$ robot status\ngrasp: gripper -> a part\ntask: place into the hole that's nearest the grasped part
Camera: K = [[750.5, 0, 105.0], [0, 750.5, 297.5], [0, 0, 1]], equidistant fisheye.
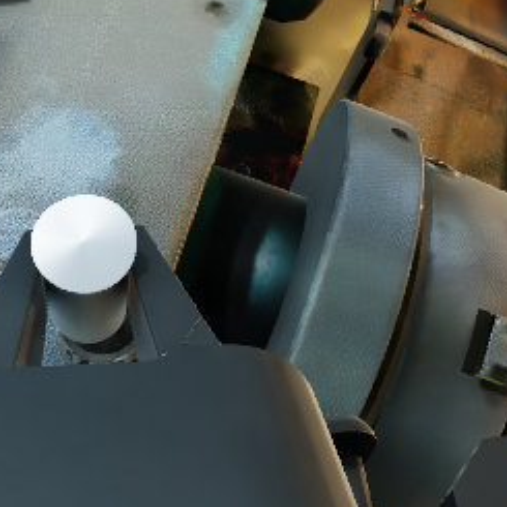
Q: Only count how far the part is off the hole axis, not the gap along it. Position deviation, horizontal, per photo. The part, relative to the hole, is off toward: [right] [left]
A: Left
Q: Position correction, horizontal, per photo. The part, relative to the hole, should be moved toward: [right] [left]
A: Right
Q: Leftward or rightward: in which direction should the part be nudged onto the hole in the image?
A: Rightward
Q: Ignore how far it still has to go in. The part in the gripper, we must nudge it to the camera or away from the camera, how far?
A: To the camera, 2 mm.
